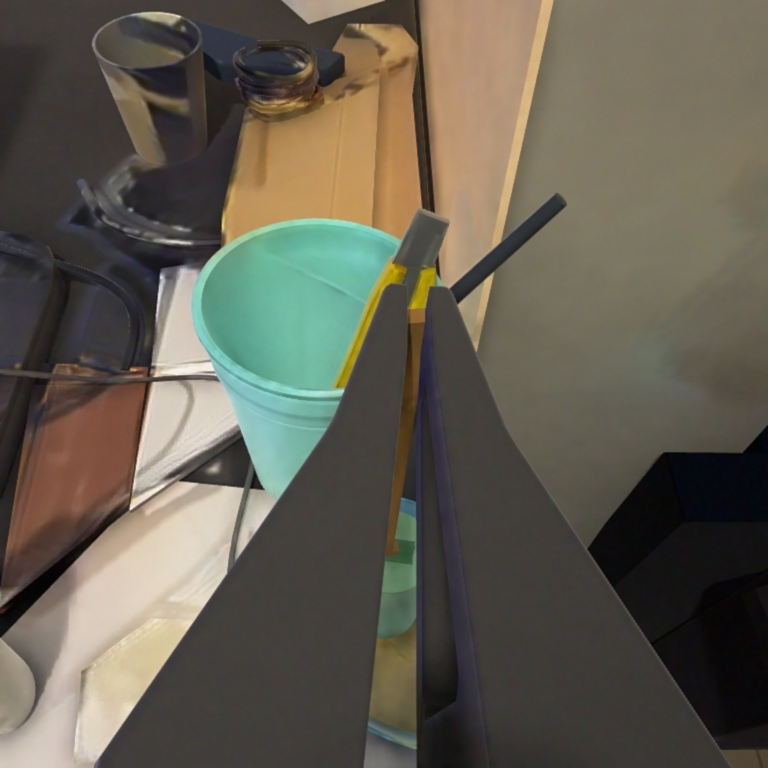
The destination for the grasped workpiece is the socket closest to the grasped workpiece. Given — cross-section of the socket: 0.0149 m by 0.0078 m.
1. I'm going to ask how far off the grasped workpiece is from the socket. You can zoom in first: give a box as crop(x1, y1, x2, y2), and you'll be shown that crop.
crop(310, 490, 450, 630)
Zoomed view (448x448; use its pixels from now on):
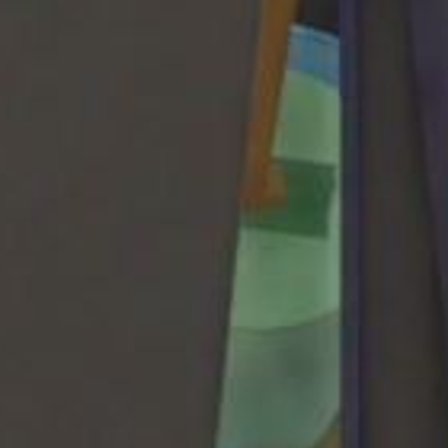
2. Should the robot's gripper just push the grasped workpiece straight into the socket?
Not yet. Roll the grasped workpiece 15° clockwise, as seen from its tail end. Move the grasped workpiece 3 mm to the right and 5 mm further from the camera. Then push it straight in.
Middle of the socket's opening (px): (259, 192)
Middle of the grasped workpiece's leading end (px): (230, 199)
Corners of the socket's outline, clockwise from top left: (191, 145), (337, 164), (330, 239), (181, 220)
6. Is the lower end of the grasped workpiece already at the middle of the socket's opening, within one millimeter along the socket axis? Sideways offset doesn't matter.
No
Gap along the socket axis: 11 mm
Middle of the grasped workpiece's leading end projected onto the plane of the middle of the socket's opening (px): (225, 240)
